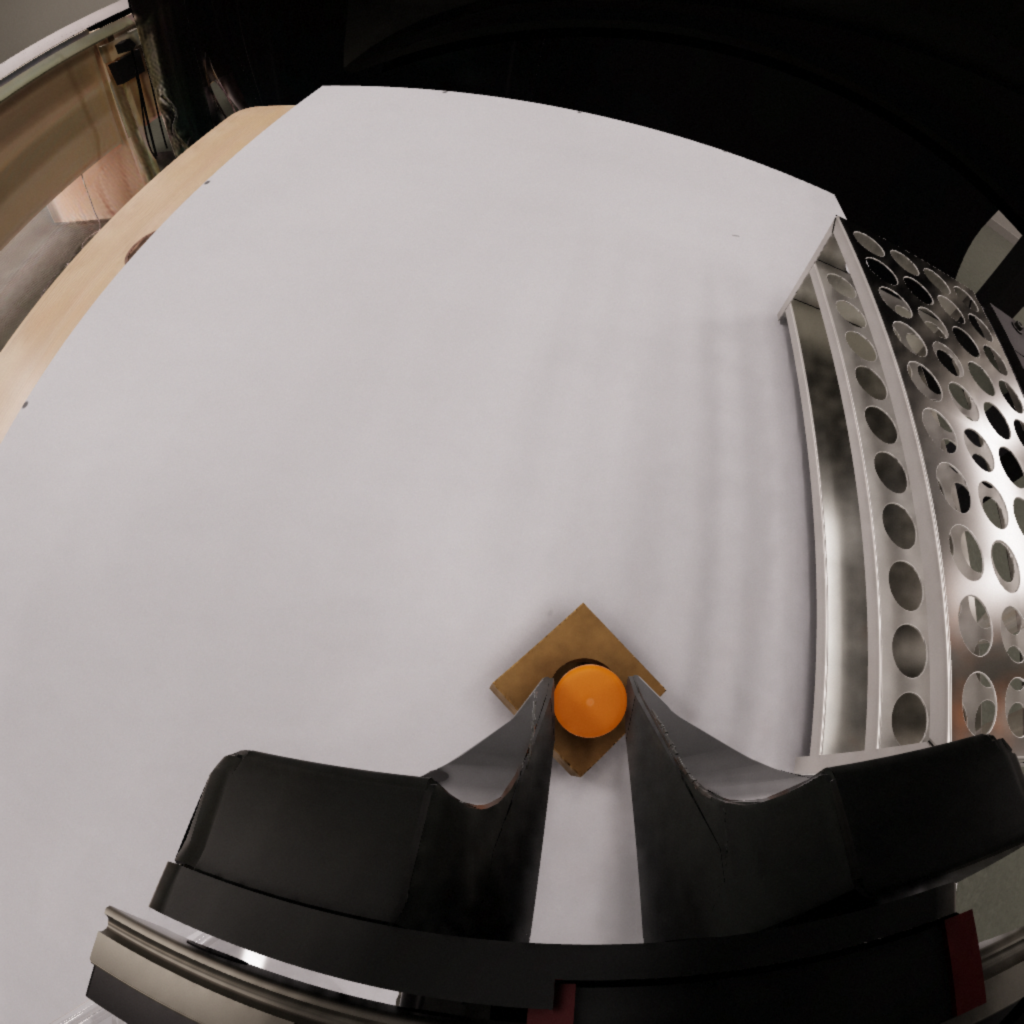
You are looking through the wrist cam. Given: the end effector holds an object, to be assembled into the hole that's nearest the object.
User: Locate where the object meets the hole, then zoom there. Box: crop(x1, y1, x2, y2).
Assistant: crop(500, 630, 660, 790)
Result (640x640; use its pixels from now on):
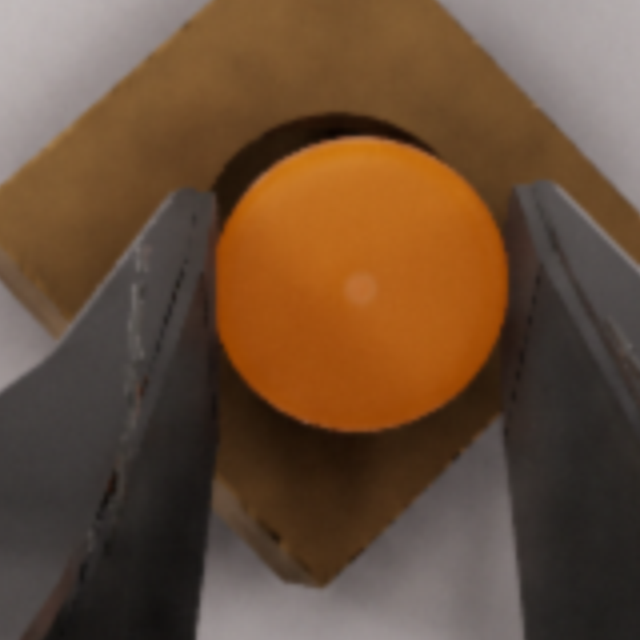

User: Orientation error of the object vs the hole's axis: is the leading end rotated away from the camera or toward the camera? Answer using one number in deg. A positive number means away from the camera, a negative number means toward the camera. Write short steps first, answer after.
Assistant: Leading end at (357, 276)
10 mm back along its center line: (360, 287)
If it were straight, that would be at (393, 262)
The difference has a component of 38.5 px toward the camera
At about 13.86 px/mm, that's 38.5 / 13.86 = 2.8 mm
Its rear end leans asin(2.8 / 10) = 16° that way, so its leading end points away from the camera
So: +16
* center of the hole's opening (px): (340, 258)
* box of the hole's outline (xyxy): [193, 113, 483, 406]
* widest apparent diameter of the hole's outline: 294 px
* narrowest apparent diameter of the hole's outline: 289 px
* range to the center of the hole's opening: 16.4 cm
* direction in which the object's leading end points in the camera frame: [0.13, 0.27, 0.95]
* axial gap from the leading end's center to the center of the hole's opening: 4.5 mm
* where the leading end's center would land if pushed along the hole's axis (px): (343, 282)
